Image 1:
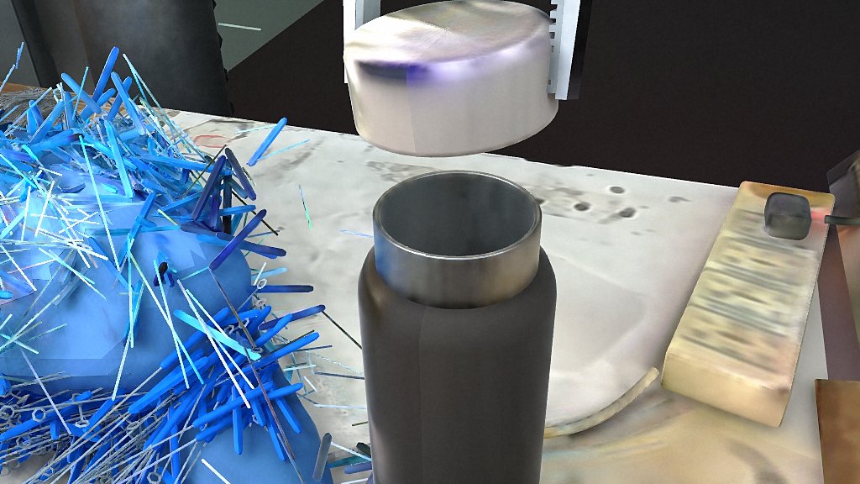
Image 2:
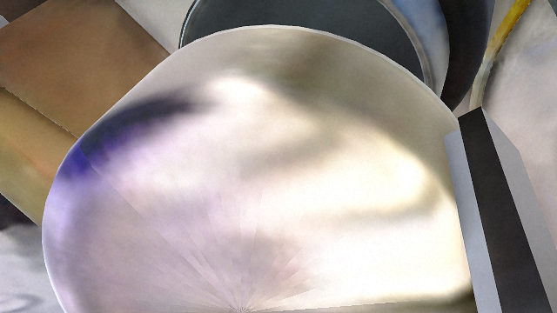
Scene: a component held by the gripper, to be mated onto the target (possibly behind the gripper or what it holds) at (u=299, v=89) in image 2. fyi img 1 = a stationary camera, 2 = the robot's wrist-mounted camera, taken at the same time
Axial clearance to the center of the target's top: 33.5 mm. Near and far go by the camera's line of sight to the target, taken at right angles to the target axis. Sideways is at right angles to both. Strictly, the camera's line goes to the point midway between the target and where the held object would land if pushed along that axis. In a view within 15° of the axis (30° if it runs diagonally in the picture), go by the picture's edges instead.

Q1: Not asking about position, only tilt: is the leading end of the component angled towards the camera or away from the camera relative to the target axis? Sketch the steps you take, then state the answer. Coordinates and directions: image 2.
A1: If it were straight, the component would be seen about 44° from end-on
It's seen about 39° from end-on
Its back end leans 44 - 39 = 5° towards the camera, so its leading end points away from the camera
=> Away
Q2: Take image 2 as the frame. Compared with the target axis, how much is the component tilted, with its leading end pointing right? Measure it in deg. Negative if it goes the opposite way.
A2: -1
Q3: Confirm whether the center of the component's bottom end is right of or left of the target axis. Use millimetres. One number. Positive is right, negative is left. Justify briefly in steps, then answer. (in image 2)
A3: Leading end at [290, 206], target at [299, 89]
Gap along the axis ≈ 33.5 mm
Pushed straight on, it lands at [338, 110]
Its miss has a component of 44.3 px right
Scale that way ≈ 4.56 px/mm
Offset = 44.3 / 4.56 = 9.7 mm
=> 9.7
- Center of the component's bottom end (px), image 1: [455, 109]
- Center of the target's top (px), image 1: [456, 209]
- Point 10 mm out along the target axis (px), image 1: [456, 184]
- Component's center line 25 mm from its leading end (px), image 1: [448, 37]
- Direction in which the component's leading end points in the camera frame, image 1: [0.11, 0.83, 0.55]
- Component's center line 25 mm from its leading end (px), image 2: [246, 301]
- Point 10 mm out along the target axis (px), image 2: [284, 113]
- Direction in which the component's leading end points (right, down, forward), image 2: [0.28, -0.51, 0.82]
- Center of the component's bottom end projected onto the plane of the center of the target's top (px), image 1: [455, 195]
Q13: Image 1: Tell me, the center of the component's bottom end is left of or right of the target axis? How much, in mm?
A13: Left, 0.5 mm
